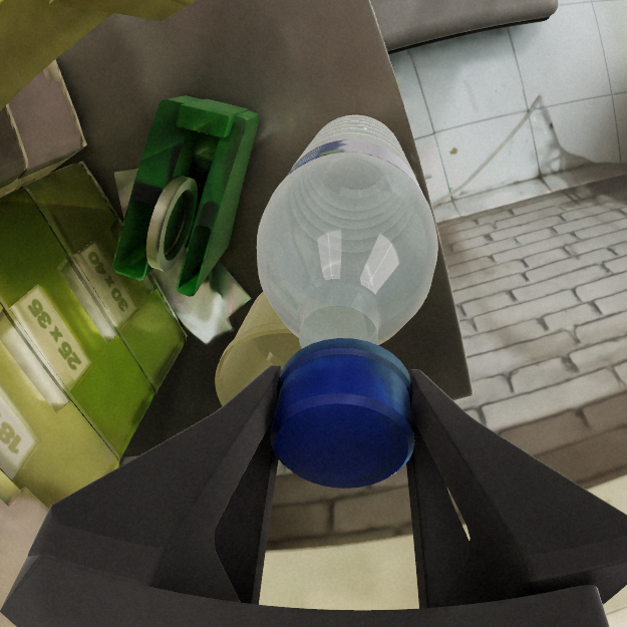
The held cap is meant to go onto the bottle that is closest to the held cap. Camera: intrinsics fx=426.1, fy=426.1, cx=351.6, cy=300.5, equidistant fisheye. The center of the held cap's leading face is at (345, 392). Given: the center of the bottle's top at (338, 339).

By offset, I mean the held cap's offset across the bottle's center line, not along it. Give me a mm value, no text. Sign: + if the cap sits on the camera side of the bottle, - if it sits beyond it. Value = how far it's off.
4

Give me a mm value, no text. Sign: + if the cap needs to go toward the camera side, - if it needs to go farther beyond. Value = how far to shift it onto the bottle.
-4
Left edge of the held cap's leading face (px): (278, 387)
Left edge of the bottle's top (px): (298, 336)
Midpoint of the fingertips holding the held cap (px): (344, 385)
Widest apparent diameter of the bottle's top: 80 px
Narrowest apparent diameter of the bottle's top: 64 px
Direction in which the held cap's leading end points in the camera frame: [0.02, -0.50, 0.87]
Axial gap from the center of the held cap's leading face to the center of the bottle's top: 30 mm
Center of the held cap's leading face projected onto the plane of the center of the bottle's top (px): (348, 329)
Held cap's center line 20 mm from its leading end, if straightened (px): (341, 451)
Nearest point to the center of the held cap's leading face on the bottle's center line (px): (332, 403)
